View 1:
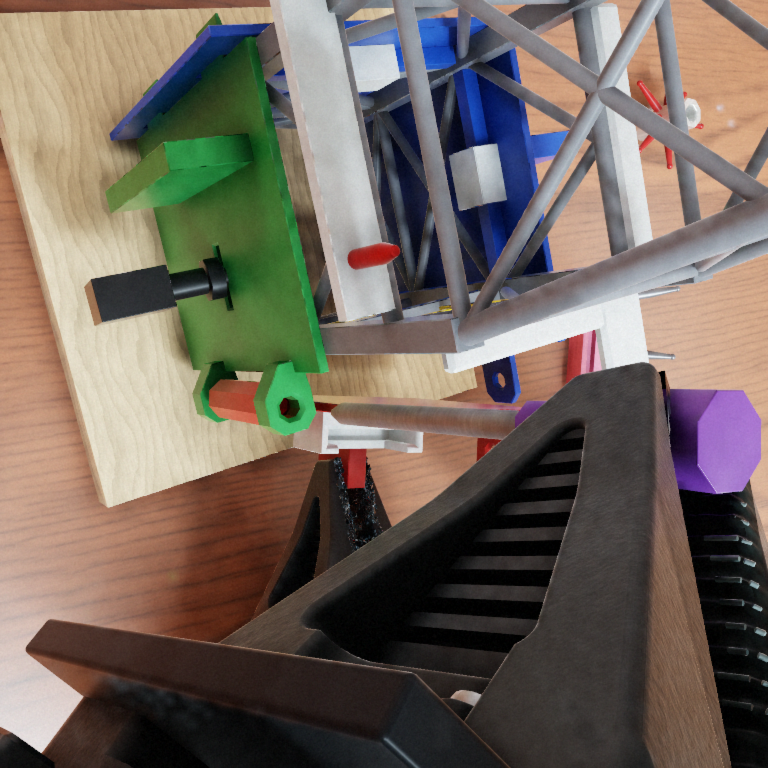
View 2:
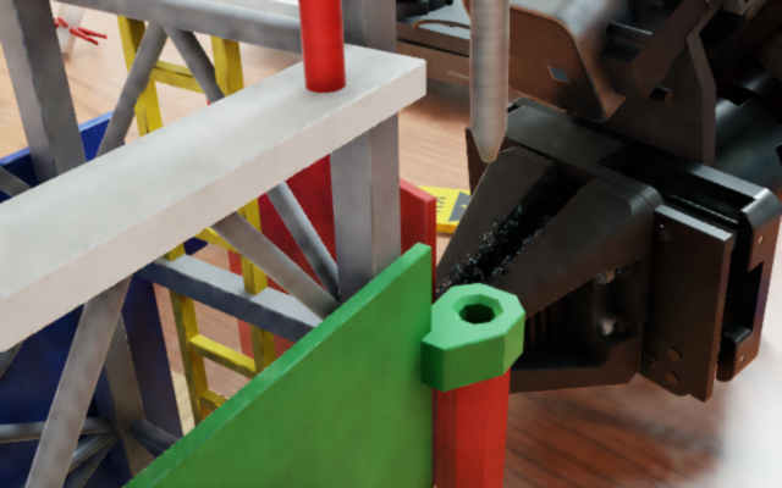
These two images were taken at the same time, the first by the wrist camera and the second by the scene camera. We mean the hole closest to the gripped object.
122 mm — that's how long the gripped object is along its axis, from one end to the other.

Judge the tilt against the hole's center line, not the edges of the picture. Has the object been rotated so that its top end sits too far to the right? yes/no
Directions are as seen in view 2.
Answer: no

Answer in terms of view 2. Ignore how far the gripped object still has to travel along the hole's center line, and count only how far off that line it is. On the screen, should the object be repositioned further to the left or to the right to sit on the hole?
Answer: It should be repositioned further to the left.

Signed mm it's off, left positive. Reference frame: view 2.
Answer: -1.0 mm

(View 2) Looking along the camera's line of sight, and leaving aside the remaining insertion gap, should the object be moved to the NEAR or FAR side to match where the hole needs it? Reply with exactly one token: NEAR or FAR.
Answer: FAR

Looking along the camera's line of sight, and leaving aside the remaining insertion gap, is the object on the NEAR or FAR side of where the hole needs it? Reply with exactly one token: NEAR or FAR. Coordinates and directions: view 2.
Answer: NEAR
